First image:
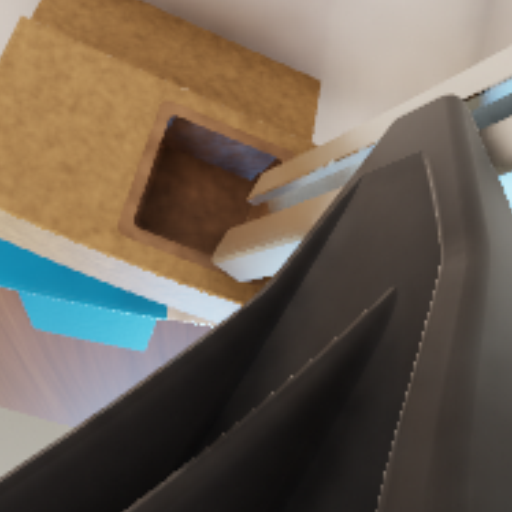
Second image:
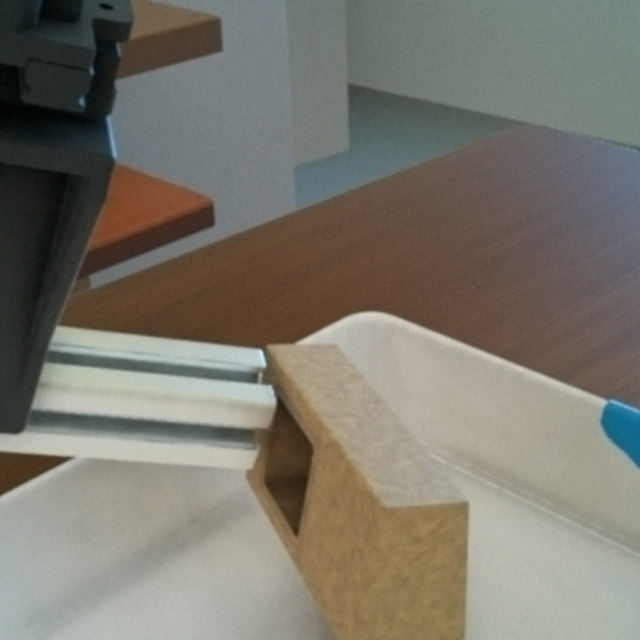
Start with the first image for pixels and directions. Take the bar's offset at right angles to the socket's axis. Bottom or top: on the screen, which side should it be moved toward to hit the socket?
top
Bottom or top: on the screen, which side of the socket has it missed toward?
bottom
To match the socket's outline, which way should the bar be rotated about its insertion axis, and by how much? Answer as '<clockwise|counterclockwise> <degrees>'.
counterclockwise 13
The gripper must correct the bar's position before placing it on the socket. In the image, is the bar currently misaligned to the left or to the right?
To the right
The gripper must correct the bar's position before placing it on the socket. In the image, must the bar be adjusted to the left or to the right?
To the left
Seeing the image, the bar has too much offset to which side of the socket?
The right
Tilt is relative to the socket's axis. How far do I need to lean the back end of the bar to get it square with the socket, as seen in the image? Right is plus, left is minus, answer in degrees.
-3°
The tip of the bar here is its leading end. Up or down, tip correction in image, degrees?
Down 7°
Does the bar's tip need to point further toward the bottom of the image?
Yes
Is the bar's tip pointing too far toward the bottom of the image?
No
